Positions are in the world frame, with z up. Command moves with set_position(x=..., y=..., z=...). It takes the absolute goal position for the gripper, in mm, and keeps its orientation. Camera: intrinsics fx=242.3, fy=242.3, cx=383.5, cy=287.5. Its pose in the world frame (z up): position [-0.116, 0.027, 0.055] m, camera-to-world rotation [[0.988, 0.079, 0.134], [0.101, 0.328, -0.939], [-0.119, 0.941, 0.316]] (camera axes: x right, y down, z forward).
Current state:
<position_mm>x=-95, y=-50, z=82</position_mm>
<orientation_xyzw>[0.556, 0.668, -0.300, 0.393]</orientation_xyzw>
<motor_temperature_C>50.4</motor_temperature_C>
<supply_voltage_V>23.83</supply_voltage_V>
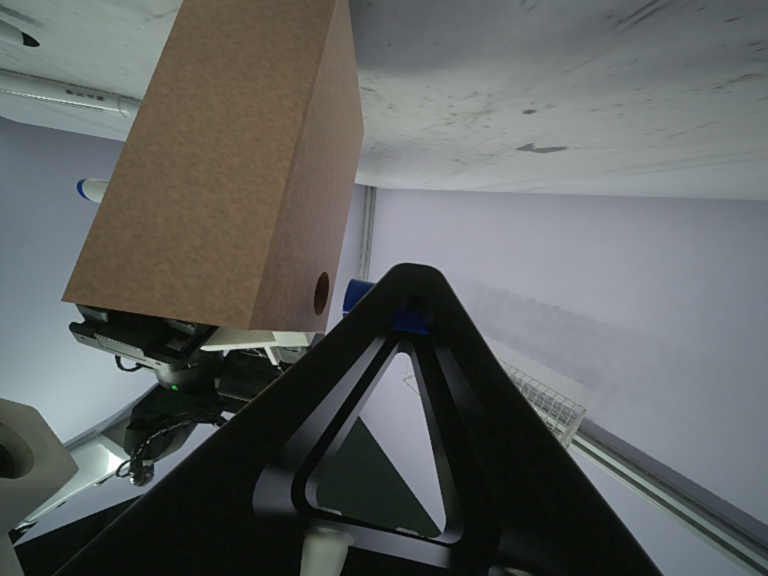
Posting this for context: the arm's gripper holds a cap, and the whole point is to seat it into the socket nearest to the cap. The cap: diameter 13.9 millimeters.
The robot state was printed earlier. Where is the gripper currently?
x=-95, y=-50, z=82
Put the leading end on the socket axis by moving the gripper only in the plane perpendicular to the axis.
set_position(x=-95, y=-48, z=81)
